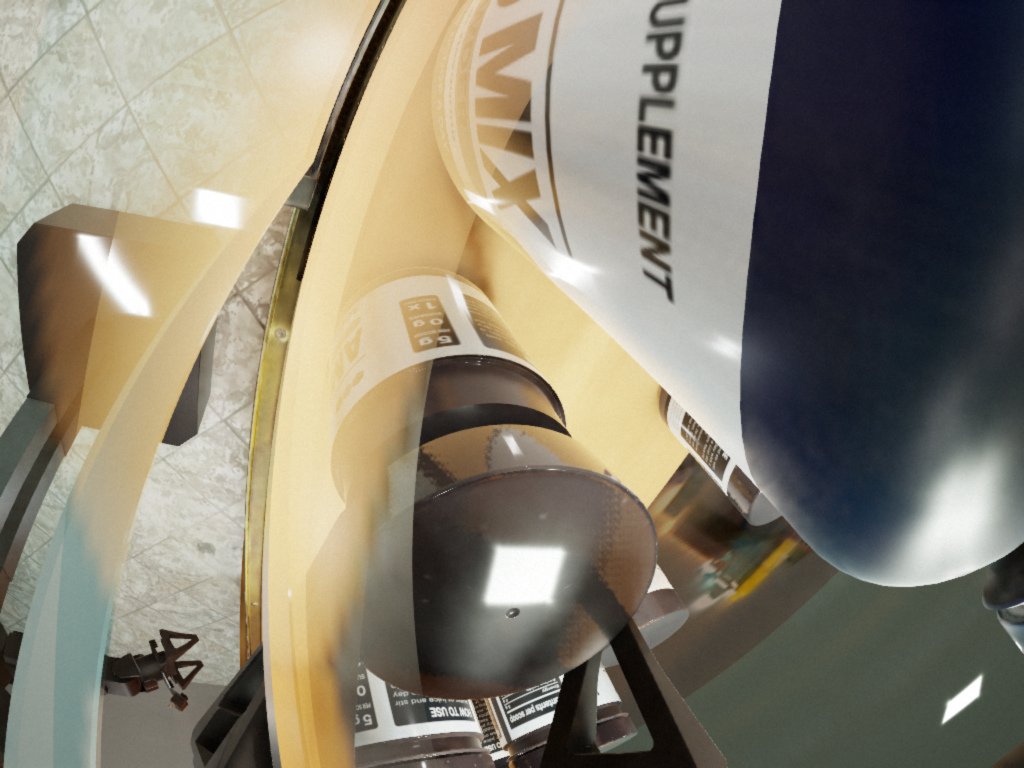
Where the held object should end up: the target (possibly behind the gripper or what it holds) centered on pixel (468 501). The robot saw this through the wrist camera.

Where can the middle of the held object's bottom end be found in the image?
x=489, y=557
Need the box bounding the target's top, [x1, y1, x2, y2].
[345, 403, 578, 570]
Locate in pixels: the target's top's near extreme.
x=437, y=412
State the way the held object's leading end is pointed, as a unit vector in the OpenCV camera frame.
[-0.29, -0.33, 0.90]
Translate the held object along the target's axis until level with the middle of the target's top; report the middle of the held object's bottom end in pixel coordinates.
x=469, y=503
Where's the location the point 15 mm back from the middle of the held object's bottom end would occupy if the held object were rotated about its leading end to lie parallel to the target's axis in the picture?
x=504, y=596
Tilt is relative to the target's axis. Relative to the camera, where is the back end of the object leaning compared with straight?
Toward the camera
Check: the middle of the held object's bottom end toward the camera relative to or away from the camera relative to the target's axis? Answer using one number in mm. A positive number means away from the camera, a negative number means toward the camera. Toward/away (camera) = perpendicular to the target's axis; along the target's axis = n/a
1
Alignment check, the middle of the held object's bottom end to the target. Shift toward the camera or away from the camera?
Toward
